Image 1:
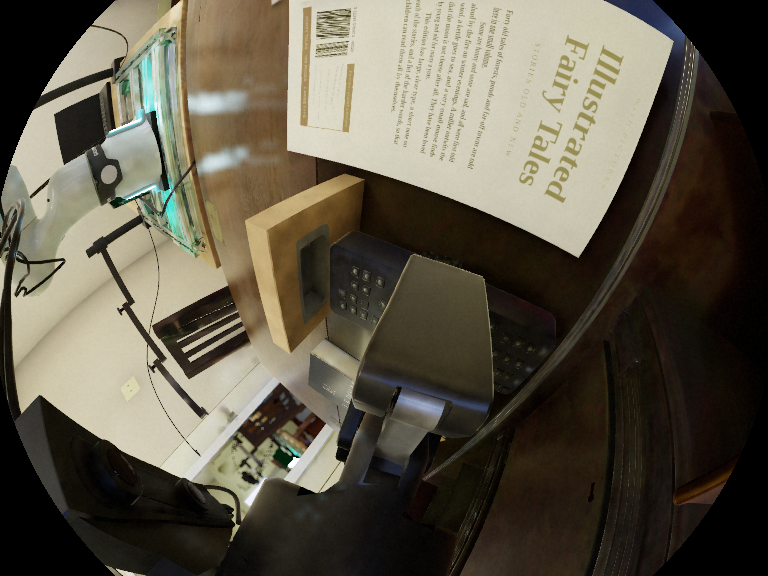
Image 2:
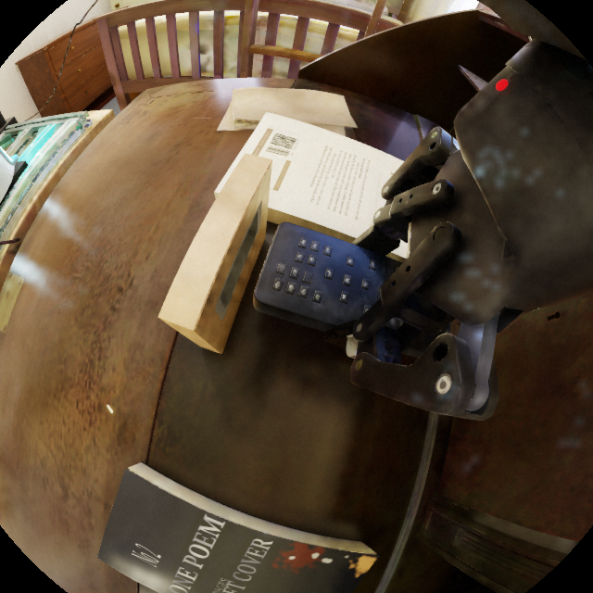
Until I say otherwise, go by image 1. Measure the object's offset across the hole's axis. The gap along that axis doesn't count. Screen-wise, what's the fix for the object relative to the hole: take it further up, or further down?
Take it further down on the screen.
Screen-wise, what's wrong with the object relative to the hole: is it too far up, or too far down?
It's too far up on the screen.
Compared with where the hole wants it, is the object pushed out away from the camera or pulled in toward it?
Pushed out
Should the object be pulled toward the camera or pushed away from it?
pulled
